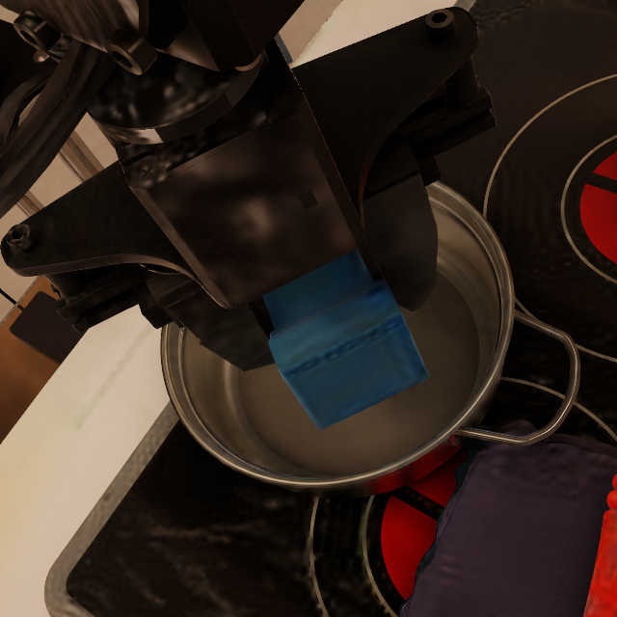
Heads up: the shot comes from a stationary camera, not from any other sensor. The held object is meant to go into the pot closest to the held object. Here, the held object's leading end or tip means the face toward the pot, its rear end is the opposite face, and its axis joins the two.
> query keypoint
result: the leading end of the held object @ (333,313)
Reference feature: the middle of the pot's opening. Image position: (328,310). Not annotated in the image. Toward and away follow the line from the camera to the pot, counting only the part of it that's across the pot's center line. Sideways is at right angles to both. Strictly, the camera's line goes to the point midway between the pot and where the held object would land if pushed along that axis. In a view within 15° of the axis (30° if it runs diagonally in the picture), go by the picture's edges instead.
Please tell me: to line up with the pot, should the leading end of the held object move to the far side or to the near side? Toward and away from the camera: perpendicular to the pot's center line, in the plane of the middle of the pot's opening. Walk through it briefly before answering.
Leading end at (333,313), pot at (328,310)
Gap along the axis ≈ 13.2 mm
Pushed straight in, it lands at (346,336)
Its miss has a component of 31.9 px to the near side
Scale that way ≈ 3.13 px/mm
Offset = 31.9 / 3.13 = 10.2 mm
=> far side
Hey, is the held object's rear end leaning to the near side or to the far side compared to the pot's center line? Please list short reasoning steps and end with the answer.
If it were straight, the held object would be seen about 33° from end-on
It's seen about 39° from end-on
Its rear end leans 39 - 33 = 6° to the far side, so its leading end points to the near side
=> far side
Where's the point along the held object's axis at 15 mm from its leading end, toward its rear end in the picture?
(315,279)
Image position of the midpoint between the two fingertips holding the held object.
(327,301)
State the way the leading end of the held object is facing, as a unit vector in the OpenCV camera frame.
[0.32, 0.56, 0.77]
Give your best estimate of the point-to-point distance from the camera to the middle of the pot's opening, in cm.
25.6 cm
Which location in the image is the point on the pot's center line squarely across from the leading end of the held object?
(314,286)
